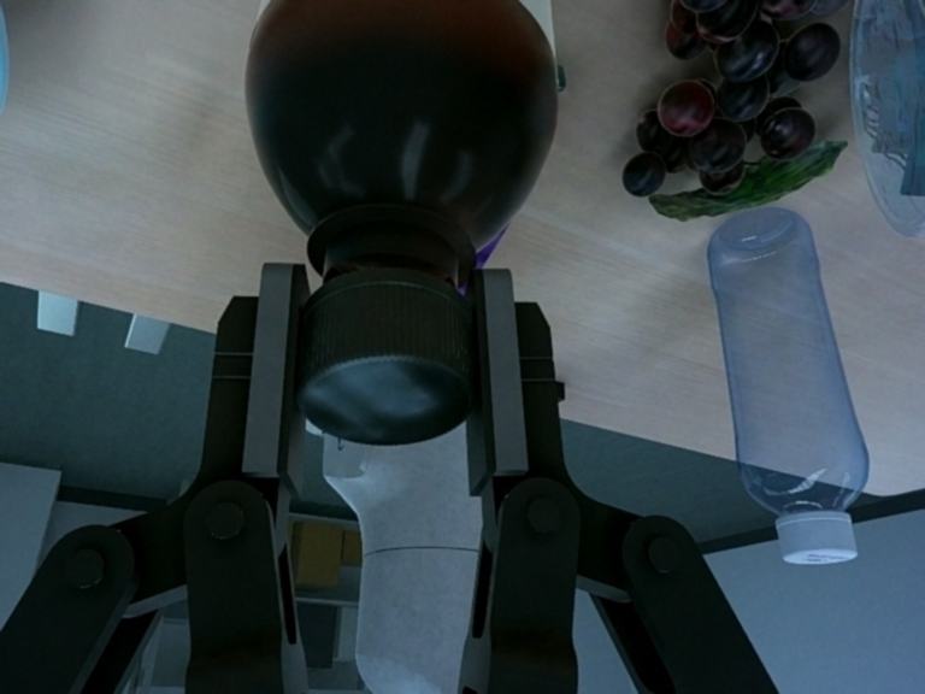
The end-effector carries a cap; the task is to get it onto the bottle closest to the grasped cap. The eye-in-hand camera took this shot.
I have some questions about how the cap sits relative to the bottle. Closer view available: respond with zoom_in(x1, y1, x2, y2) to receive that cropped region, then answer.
zoom_in(220, 170, 560, 510)
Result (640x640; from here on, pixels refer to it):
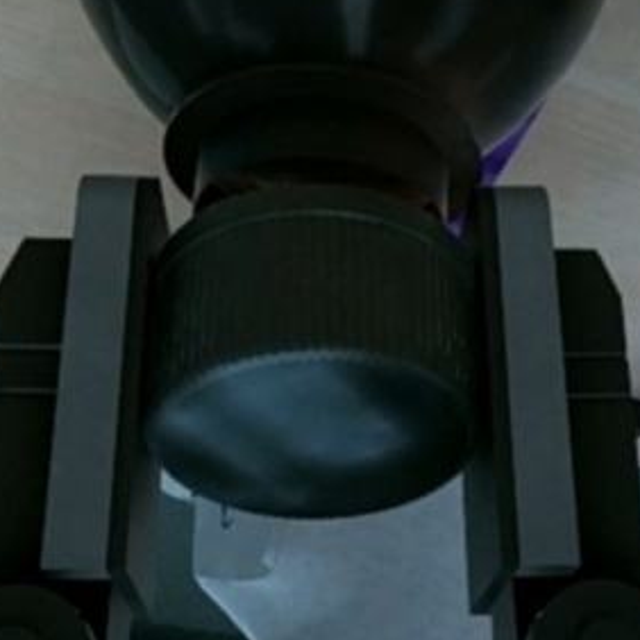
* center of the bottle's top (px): (324, 170)
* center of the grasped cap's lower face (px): (316, 289)
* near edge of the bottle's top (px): (331, 71)
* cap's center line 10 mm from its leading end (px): (316, 376)
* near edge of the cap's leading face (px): (323, 182)
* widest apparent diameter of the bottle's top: 323 px
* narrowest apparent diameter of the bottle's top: 177 px
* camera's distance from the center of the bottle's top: 13.7 cm
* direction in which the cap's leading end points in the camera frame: [-0.06, -0.82, 0.58]
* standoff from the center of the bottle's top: 14 mm
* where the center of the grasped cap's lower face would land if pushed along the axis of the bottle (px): (325, 171)
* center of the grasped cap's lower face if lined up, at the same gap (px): (315, 288)
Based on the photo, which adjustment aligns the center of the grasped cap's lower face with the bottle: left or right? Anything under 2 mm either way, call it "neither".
neither
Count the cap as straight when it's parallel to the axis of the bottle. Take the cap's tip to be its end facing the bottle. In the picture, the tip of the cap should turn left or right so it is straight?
right
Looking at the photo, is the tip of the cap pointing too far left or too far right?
It's pointing too far left.
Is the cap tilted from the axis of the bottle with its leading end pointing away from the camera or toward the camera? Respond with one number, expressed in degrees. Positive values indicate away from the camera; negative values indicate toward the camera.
9.0
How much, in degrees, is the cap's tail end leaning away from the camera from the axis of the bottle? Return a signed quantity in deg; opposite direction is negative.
-9.0
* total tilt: 9.5°
